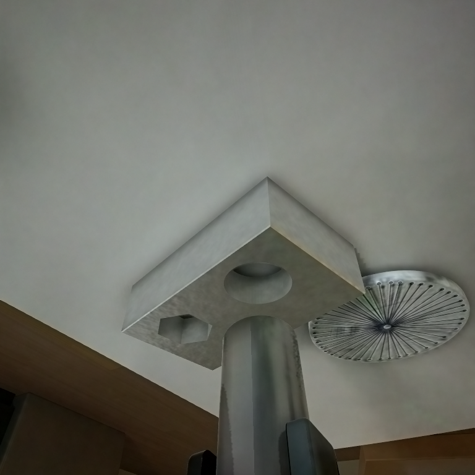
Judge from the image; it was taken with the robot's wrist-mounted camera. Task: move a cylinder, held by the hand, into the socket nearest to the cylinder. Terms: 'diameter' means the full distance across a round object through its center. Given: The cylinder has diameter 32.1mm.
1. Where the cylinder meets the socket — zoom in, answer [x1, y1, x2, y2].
[160, 185, 450, 475]
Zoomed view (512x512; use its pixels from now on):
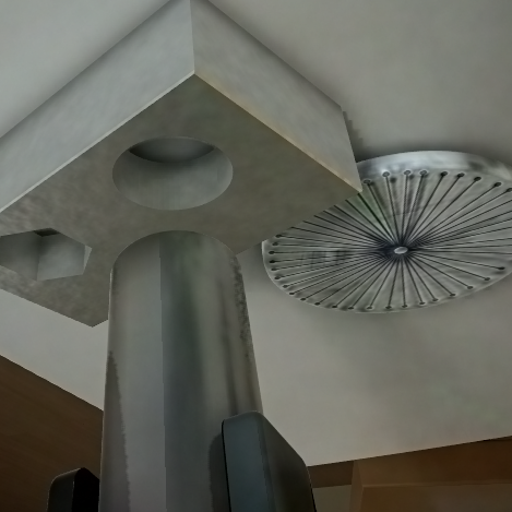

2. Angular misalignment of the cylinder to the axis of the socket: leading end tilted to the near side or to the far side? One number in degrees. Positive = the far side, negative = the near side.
12

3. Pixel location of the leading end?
(175, 276)

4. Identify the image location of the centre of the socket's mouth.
(172, 175)

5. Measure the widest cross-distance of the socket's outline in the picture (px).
121 px

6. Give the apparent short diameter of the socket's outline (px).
74 px

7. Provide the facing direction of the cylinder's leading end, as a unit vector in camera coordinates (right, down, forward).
[0.01, -0.55, 0.84]

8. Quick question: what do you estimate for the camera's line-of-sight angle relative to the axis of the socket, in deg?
53 degrees

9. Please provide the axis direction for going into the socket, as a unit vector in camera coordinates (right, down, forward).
[0.01, -0.72, 0.70]

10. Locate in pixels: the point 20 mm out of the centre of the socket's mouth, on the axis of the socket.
(174, 237)

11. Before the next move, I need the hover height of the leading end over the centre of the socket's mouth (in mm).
31.3 mm

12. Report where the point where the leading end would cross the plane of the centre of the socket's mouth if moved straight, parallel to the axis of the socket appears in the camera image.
(172, 174)

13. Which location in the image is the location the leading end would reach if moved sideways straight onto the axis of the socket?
(175, 276)
